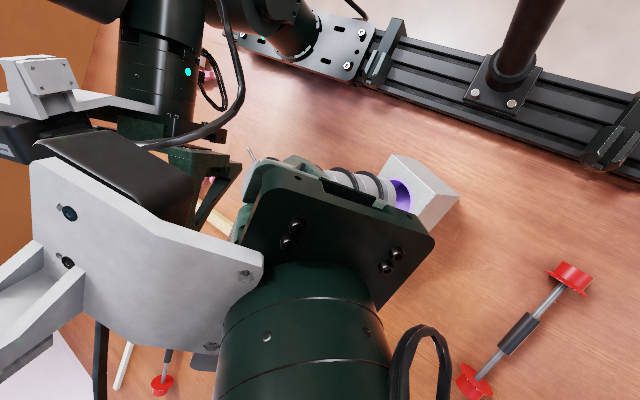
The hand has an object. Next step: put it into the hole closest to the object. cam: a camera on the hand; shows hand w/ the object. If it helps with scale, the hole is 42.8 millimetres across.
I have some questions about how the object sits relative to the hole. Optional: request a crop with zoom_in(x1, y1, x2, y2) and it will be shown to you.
zoom_in(340, 130, 450, 240)
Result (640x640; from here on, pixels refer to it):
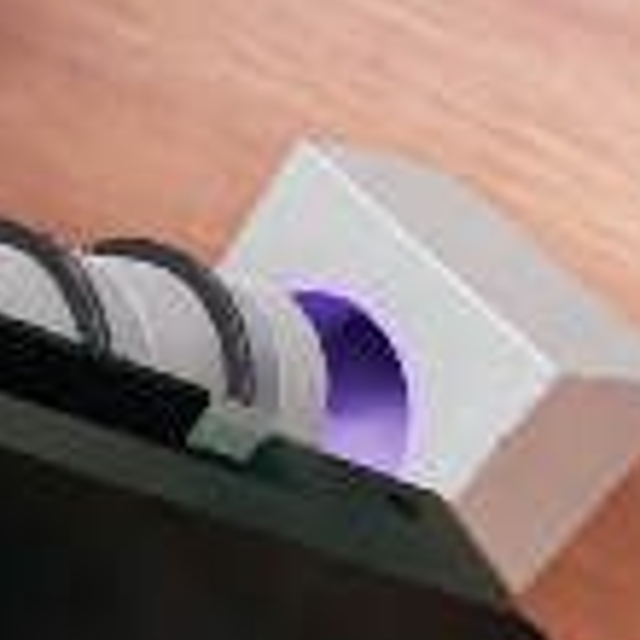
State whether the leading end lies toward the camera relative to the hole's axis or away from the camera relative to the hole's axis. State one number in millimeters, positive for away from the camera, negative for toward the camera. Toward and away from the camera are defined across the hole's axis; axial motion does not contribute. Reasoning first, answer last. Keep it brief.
Leading end at (225, 388), hole at (300, 417)
Gap along the axis ≈ 18.1 mm
Pushed straight in, it lands at (297, 393)
Its miss has a component of 4.5 px away from the camera
Scale that way ≈ 4.81 px/mm
Offset = 4.5 / 4.81 = 0.9 mm
=> 0.9
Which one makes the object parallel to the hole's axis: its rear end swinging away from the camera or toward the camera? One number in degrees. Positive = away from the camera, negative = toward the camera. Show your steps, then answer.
If it were straight, the object would be seen about 41° from end-on
It's seen about 34° from end-on
Its rear end leans 41 - 34 = 7° toward the camera, so its leading end points away from the camera
=> 7
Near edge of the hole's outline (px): (410, 425)
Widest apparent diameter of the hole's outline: 255 px
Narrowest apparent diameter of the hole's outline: 206 px
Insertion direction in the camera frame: [0.80, 0.04, 0.60]
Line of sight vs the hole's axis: 38 degrees
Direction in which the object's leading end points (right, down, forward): [0.71, 0.01, 0.70]
